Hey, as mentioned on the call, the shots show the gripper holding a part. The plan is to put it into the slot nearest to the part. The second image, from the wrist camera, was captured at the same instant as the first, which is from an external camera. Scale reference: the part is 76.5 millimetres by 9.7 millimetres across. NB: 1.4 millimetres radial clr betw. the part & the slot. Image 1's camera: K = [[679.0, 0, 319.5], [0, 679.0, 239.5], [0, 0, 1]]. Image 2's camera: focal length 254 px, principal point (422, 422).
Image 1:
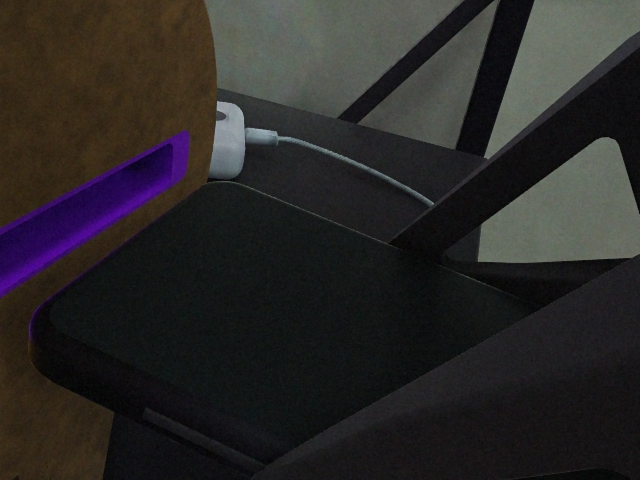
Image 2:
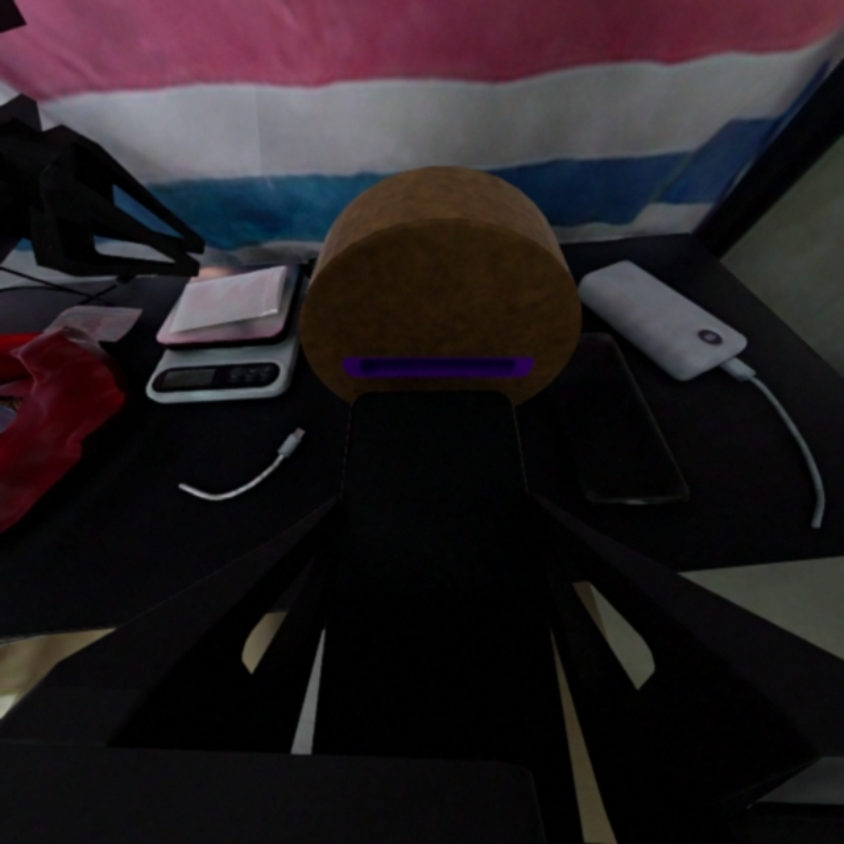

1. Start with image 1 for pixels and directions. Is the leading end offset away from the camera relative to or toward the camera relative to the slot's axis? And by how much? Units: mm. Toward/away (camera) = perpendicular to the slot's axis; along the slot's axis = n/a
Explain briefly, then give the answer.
Image 1: leading end at (130, 247), slot at (79, 217)
Image 2: leading end at (431, 393), slot at (436, 367)
Let g be the gap along the axis, d the offset away from image 1's camera, and s the offset downward in image 1
s ≈ 2.2 mm
In image 1 it looks 11.9 mm out along the axis: 0.85 g + 0.52 d = 11.9
In image 2 it looks -3.0 mm across the axis (right is positive): 0.79 d - 0.62 s = -3.0
Solving: g = 15.3 mm, d = -2.1 mm
Final answer: toward, 2.1 mm
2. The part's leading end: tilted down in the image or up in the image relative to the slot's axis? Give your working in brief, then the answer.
Leading end at (130, 247)
50 mm back along its center line: (346, 341)
If it were straight, that would be at (350, 327)
The difference has a component of 14.0 px down in the image
At about 5.05 px/mm, that's 14.0 / 5.05 = 2.8 mm
Its rear end leans asin(2.8 / 50) = 3° that way, so its leading end points up in the image
Final answer: up
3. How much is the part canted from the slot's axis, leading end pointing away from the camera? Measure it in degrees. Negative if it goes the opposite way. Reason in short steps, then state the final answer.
If it were straight, the part would be seen about 63° from end-on
It's seen about 67° from end-on
Its rear end leans 67 - 63 = 4° away from the camera, so its leading end points toward the camera
Final answer: -4
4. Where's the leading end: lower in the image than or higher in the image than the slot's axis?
lower
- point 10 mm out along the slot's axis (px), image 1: (118, 231)
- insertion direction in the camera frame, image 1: [-0.92, -0.32, 0.21]
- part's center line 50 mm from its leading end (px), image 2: (433, 499)
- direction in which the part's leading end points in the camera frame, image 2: [-0.01, -0.92, 0.39]
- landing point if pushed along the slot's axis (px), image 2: (430, 368)
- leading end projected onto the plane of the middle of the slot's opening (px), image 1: (70, 224)
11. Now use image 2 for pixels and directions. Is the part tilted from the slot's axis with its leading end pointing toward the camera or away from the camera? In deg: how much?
toward, 5 deg
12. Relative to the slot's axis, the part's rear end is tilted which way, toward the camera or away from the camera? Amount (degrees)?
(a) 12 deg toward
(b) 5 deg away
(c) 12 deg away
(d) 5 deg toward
b
